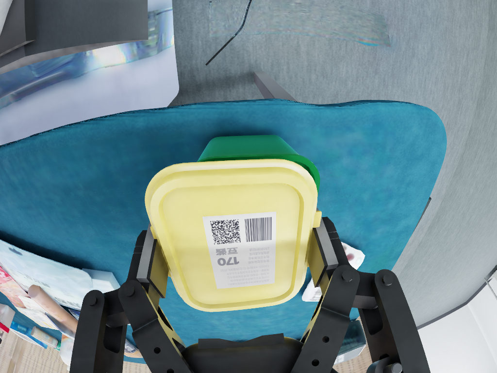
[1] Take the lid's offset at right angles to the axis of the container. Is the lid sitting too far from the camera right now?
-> No
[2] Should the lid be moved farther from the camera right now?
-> Yes
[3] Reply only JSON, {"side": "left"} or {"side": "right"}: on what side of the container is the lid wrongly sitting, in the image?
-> {"side": "left"}
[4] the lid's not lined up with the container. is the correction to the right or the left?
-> to the right
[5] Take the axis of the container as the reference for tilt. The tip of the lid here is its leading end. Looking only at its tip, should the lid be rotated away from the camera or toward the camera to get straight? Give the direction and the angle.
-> Toward the camera, 7°
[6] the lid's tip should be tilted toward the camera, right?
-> yes
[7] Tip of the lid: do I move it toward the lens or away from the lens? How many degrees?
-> Toward the lens, 7°
